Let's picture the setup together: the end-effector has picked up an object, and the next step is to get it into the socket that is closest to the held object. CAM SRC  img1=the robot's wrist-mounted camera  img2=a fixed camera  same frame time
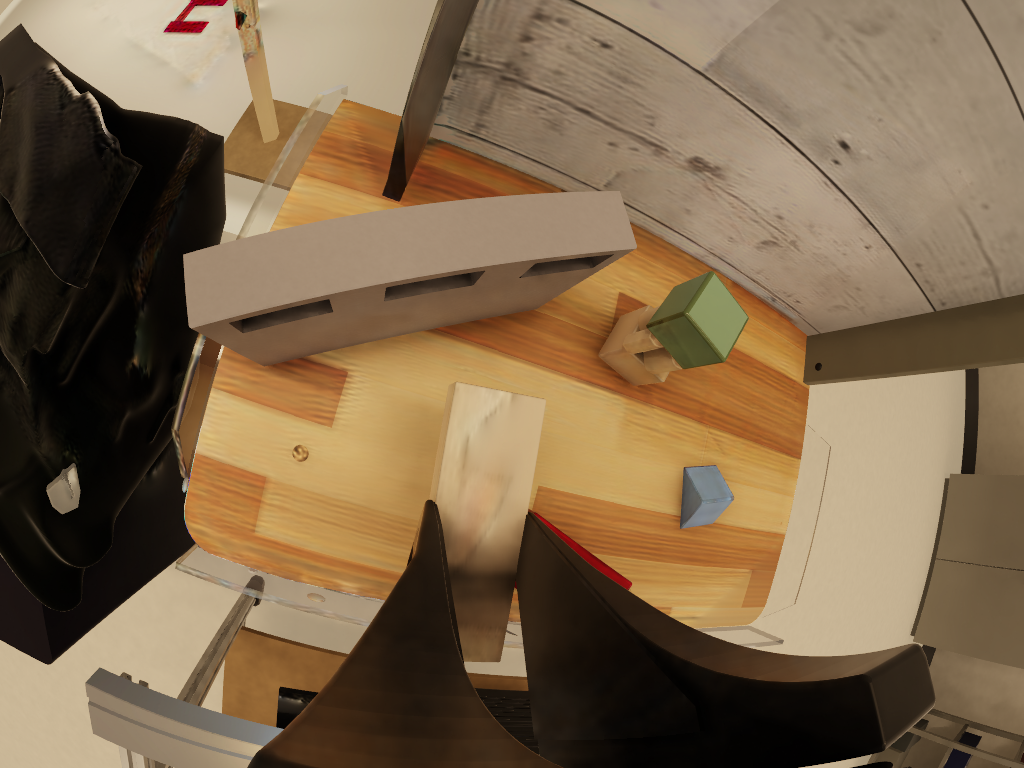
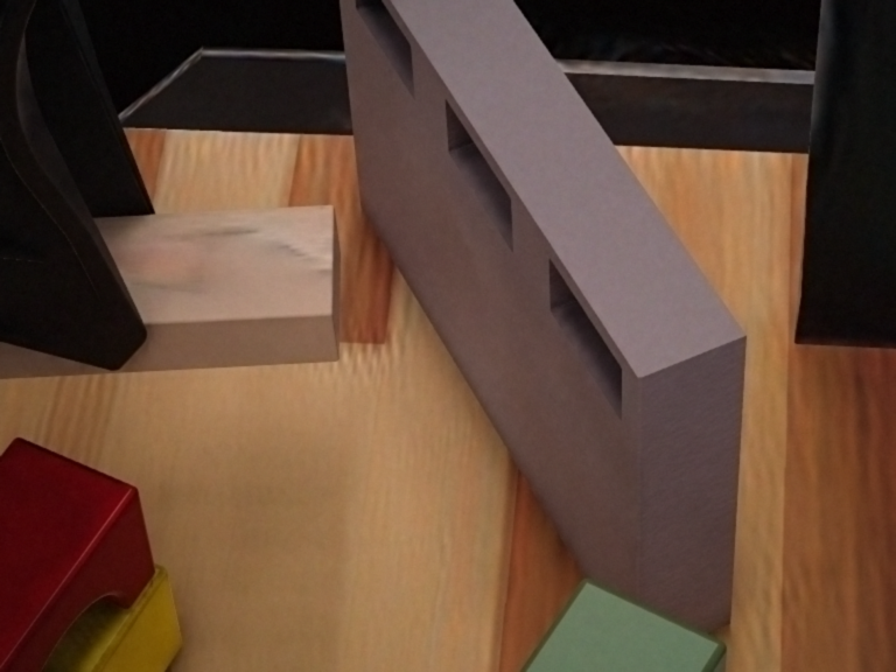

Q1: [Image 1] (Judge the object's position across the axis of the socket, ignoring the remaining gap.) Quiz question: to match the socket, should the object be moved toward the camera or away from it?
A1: Toward it
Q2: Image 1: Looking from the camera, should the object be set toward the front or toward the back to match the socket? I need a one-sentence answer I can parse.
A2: It should be set toward the front.
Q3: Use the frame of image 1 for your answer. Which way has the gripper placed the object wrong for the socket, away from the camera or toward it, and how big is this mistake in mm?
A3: Away from the camera, 4 mm.
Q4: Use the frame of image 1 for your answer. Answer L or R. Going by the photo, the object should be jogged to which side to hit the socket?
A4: L
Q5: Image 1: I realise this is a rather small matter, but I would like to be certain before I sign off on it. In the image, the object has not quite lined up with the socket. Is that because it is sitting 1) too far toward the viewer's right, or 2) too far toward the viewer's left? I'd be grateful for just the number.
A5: 1
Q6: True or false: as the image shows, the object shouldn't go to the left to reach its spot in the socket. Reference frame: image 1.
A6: False
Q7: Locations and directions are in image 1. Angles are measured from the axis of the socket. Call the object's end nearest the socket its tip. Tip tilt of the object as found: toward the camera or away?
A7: As found, the tip is tilted 5° away from the camera.
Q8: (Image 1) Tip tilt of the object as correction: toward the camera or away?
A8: As correction, the tip should be tilted 5° toward the camera.
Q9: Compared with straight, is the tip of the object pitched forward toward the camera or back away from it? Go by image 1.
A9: The tip is pitched back away from the camera.
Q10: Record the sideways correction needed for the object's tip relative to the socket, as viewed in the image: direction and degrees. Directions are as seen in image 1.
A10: Left, 23°
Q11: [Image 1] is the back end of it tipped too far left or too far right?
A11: left
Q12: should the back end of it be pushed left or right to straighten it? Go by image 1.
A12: right
